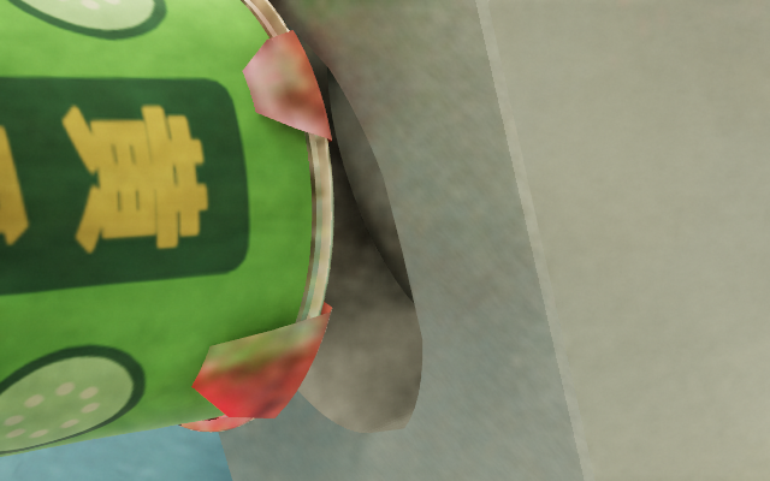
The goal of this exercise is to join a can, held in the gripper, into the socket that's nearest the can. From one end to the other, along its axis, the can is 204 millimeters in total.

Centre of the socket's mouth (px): (289,219)
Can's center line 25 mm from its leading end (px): (35,207)
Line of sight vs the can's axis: 57°
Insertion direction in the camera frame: [0.84, -0.33, 0.43]
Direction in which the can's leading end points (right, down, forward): [0.75, -0.07, 0.66]
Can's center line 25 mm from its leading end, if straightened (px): (29,256)
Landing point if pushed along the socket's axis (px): (271,171)
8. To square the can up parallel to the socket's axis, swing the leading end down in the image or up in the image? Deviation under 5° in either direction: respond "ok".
Up
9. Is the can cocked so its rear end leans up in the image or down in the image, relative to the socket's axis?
Up
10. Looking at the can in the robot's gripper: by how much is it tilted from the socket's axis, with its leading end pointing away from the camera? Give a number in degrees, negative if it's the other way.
+16
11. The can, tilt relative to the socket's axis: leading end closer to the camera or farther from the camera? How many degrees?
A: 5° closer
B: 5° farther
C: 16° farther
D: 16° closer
C
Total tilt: 21°
